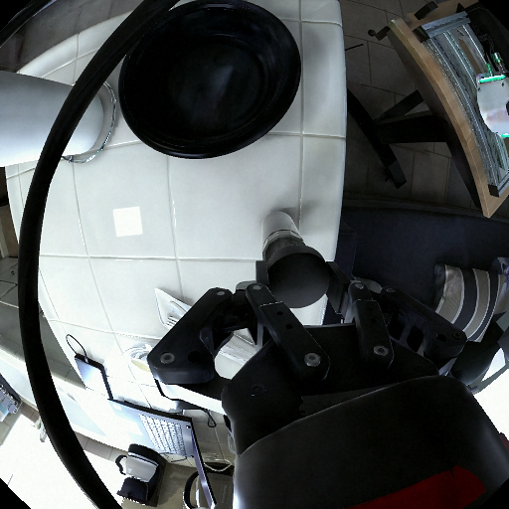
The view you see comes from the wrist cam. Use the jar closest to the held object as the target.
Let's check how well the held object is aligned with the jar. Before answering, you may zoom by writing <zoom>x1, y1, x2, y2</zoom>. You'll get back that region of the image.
<zoom>220, 210, 340, 330</zoom>
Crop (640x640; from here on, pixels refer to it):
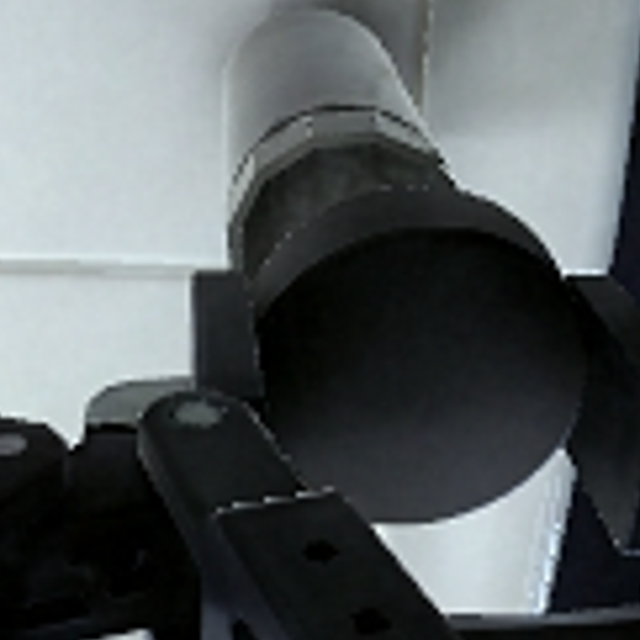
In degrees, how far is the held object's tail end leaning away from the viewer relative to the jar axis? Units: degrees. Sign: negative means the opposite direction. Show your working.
Leading end at [404, 338]
10 mm back along its center line: [416, 379]
If it were straight, that would be at [415, 374]
The difference has a component of 4.7 px away from the viewer
At about 6.72 px/mm, that's 4.7 / 6.72 = 0.7 mm
Its tail end leans asin(0.7 / 10) = 4° that way, so its leading end points toward the viewer
=> 4
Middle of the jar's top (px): [350, 248]
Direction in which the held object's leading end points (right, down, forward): [0.00, -0.46, 0.89]
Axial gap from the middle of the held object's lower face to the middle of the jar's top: 33.1 mm
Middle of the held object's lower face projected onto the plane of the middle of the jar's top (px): [374, 240]
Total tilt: 4 degrees
